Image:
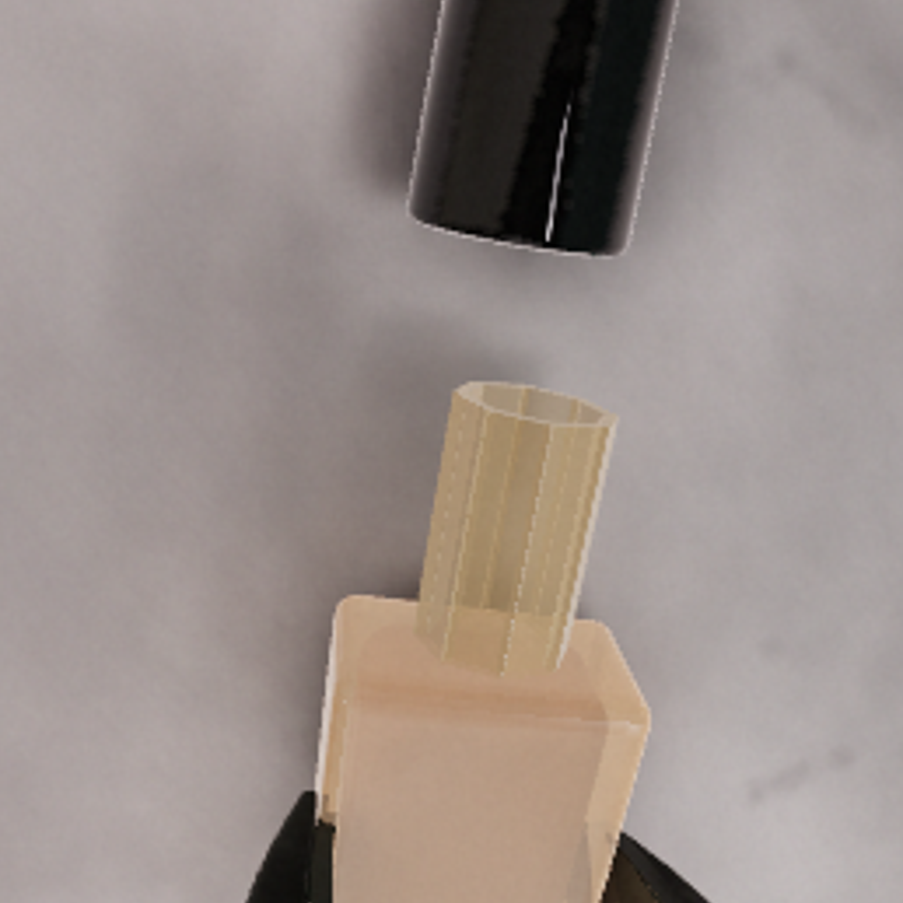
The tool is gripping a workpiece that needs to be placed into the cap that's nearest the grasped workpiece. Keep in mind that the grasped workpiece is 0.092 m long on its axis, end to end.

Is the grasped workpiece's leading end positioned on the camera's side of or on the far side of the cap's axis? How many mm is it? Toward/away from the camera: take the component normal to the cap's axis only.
Unclear from this view: somewhere between 2.0 mm to the camera's side and 12.0 mm to the far side. I'd look again from closer, or from another side.

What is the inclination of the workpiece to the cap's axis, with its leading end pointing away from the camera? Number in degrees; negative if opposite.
3

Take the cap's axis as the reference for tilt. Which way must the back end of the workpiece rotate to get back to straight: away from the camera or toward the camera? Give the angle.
Away from the camera, 3°

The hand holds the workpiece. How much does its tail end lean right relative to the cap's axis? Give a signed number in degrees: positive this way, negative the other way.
-1

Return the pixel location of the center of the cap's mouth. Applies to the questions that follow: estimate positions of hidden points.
(516, 235)

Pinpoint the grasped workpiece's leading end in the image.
(537, 403)

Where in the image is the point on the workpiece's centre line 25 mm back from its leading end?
(493, 630)

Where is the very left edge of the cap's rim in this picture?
(422, 219)

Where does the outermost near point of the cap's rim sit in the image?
(512, 245)

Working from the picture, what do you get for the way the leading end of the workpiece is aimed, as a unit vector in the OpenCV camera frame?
[0.19, -0.93, -0.30]

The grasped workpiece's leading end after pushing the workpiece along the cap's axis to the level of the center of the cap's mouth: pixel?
(567, 245)
